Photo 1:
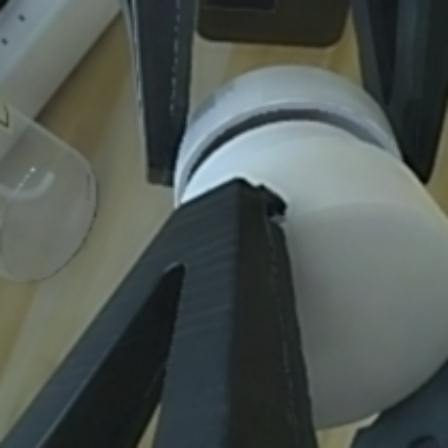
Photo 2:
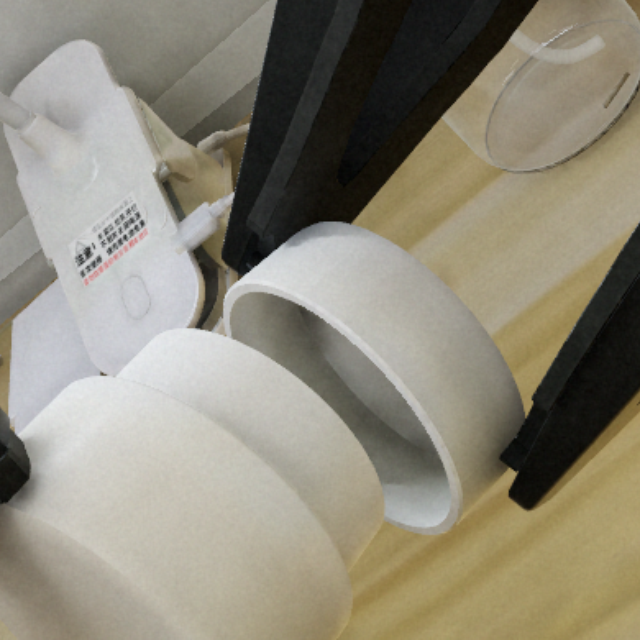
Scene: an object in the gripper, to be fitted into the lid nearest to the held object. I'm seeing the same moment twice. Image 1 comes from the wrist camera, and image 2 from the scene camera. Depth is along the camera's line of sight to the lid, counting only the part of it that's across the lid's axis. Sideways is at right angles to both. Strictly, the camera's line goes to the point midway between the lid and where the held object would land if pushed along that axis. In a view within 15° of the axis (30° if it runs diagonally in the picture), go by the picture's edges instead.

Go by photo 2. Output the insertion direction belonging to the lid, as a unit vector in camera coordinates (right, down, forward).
[0.64, -0.55, 0.53]
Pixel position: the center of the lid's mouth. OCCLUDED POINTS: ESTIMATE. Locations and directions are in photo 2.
(335, 412)
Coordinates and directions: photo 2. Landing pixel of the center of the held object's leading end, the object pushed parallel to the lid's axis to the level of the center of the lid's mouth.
(322, 383)
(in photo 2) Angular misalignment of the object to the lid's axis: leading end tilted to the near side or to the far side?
far side
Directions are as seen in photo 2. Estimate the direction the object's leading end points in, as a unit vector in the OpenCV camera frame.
[0.50, -0.57, 0.65]
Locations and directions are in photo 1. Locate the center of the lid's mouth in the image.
(292, 201)
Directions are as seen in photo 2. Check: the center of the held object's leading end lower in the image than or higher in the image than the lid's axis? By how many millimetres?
3.1 mm higher
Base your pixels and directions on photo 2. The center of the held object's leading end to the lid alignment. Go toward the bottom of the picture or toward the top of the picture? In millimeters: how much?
3.1 mm down
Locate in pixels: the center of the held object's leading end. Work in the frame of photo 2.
(259, 441)
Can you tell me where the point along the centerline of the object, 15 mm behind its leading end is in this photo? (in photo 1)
(316, 283)
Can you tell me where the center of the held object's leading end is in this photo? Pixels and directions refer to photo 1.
(285, 218)
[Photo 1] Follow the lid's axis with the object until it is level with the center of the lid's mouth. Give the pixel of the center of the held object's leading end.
(280, 180)
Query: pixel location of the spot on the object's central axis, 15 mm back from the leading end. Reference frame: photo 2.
(160, 559)
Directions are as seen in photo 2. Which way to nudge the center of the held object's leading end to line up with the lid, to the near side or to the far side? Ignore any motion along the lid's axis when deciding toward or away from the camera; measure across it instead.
far side
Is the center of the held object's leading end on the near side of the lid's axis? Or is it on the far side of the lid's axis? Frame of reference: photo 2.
near side
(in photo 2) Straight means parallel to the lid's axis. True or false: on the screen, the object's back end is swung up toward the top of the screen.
False
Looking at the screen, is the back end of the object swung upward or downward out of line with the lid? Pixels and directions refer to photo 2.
downward
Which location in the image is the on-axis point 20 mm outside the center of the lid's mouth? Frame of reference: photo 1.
(305, 294)
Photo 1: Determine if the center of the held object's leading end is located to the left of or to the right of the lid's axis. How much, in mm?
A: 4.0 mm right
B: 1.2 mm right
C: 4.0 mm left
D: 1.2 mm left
D
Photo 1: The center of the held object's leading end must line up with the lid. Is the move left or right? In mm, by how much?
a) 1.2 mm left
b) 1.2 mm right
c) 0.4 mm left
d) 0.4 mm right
b
